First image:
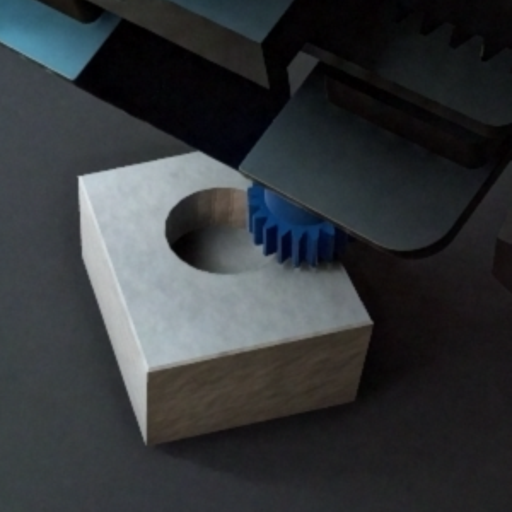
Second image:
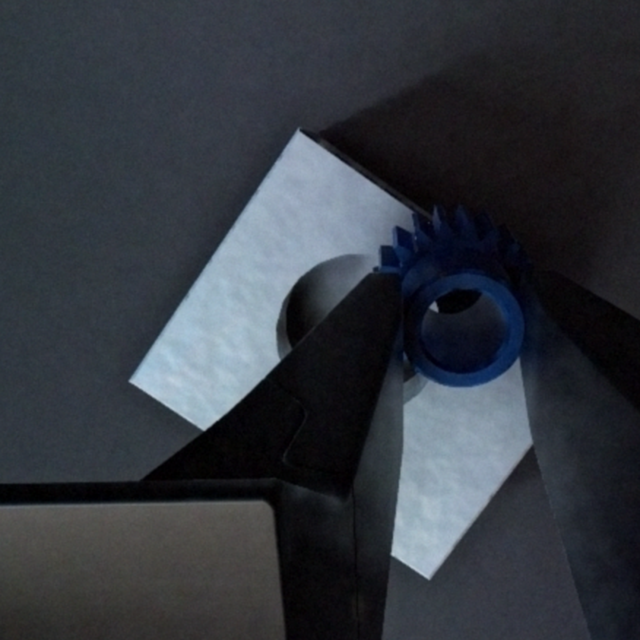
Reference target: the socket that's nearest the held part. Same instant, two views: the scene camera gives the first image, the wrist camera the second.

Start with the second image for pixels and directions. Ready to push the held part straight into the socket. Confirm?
Not yet. Tilt the held part's back end 10° toward the top of the picture, pivoting on its leading end. Move the held part 13 mm left and 9 mm toward the bottom of the picture. Then slide it straight in.
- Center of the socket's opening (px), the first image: (224, 229)
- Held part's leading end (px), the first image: (303, 222)
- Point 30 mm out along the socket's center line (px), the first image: (232, 125)
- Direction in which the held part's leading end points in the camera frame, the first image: [0.22, 0.51, 0.83]
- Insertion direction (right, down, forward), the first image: [0.11, 0.63, 0.77]
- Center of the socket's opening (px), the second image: (359, 337)
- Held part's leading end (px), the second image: (449, 279)
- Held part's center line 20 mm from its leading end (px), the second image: (462, 330)
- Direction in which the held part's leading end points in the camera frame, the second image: [-0.01, -0.33, 0.94]
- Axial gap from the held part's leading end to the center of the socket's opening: 4 mm
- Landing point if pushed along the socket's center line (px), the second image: (448, 276)
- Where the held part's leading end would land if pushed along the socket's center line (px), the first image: (301, 233)
